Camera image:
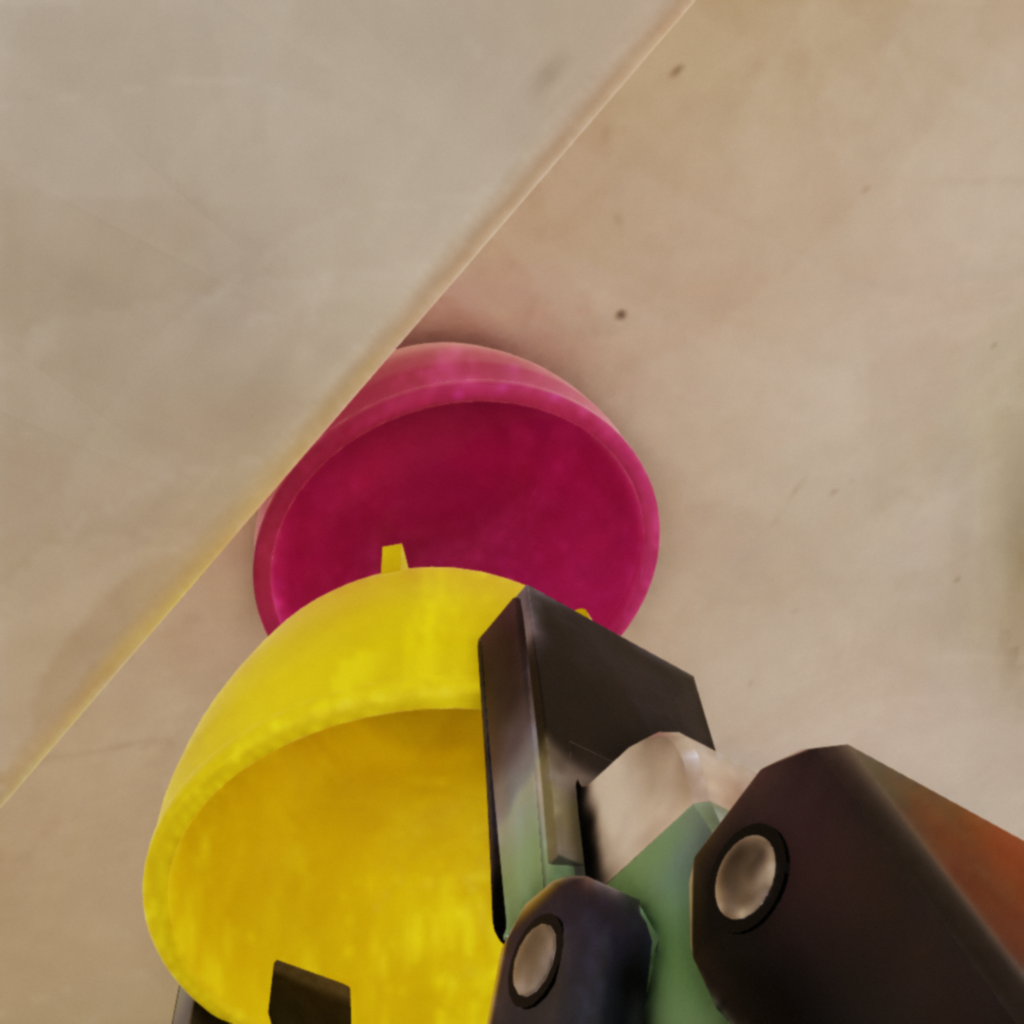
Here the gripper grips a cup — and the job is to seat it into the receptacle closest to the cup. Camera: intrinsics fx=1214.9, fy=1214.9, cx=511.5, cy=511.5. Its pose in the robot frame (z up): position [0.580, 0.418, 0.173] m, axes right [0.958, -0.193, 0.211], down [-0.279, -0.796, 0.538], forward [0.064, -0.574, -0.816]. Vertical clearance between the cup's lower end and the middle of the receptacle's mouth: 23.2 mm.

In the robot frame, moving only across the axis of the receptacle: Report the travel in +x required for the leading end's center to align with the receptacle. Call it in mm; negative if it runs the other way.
8
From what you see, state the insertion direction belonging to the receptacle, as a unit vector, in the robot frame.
[0.00, 0.00, -1.00]
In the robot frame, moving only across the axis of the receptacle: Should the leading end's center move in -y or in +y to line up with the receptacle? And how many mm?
2 mm -y
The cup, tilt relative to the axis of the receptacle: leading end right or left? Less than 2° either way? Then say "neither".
right
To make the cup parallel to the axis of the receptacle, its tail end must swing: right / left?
right
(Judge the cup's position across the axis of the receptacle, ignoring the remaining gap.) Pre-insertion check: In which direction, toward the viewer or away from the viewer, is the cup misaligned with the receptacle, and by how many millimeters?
Toward the viewer, 2 mm
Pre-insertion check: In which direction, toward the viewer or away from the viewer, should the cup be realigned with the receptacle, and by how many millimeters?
Away from the viewer, 2 mm
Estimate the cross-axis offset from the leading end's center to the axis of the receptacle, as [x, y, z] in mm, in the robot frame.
[8.4, -2.1, 0.0]
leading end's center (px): (429, 683)
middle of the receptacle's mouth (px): (464, 571)
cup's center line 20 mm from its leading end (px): (434, 802)
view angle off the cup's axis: 41°
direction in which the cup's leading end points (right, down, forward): [-0.08, -0.55, 0.83]
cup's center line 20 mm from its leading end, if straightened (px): (457, 800)
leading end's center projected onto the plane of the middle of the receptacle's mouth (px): (403, 576)
